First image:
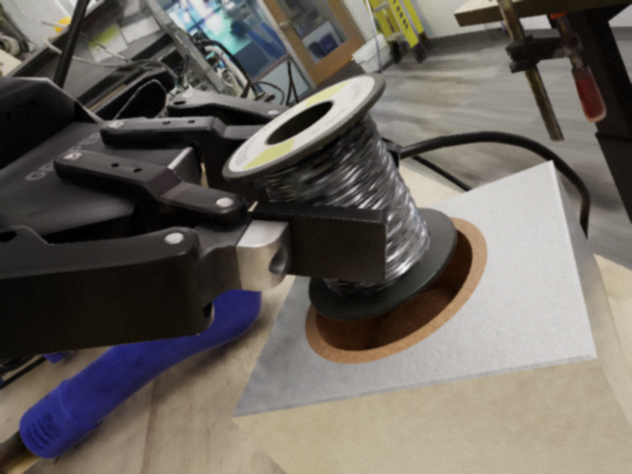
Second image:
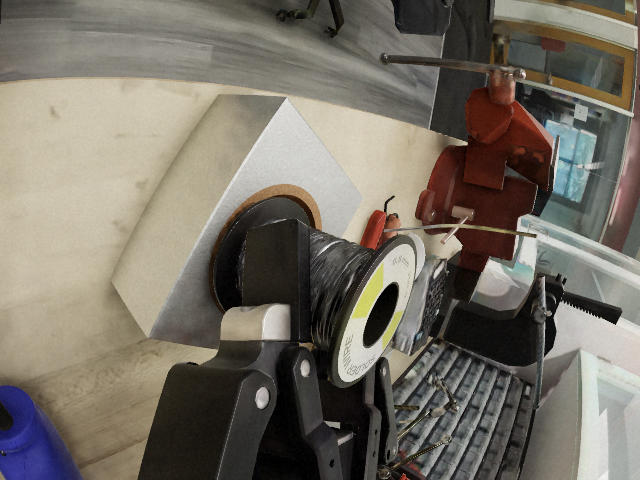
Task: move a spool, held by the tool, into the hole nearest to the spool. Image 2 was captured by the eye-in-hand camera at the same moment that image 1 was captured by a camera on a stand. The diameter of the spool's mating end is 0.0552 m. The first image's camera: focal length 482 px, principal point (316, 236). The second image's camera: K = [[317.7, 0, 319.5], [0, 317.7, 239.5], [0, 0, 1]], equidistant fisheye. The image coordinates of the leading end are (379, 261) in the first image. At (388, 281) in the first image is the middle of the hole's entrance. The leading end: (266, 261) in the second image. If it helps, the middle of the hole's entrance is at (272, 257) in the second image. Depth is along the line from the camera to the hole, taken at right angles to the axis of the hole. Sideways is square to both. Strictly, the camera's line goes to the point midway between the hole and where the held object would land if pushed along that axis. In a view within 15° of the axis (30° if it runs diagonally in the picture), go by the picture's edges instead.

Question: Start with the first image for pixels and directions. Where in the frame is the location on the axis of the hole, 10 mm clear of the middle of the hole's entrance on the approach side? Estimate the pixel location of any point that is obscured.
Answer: (374, 260)
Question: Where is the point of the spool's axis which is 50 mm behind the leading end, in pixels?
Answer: (306, 138)
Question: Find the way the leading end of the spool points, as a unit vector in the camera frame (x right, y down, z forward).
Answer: [0.49, 0.76, 0.42]
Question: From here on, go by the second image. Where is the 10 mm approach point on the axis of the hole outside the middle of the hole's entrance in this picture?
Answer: (288, 266)
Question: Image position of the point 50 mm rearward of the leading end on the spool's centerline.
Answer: (369, 310)
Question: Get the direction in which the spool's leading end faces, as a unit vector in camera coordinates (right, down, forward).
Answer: [-0.78, -0.30, 0.55]
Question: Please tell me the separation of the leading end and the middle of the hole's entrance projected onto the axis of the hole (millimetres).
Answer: 4.1 mm
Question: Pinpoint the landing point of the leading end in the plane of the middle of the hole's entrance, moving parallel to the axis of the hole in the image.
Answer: (260, 257)
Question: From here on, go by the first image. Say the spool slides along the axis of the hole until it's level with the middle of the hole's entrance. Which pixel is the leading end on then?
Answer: (385, 270)
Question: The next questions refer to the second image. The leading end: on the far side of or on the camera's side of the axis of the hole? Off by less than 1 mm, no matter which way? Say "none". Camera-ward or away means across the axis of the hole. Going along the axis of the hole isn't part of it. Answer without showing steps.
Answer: camera's side
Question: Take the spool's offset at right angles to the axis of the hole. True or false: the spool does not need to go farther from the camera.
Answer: False
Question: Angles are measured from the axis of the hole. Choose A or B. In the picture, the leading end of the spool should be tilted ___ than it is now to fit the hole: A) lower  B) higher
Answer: B
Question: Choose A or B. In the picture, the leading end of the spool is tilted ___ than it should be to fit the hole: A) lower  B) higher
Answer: A
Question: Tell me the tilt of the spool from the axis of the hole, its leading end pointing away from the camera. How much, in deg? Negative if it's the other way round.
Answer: 0.0
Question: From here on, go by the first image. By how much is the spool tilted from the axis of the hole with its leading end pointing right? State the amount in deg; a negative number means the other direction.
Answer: -3.0
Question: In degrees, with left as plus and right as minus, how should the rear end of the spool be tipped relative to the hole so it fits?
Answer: +3.0°
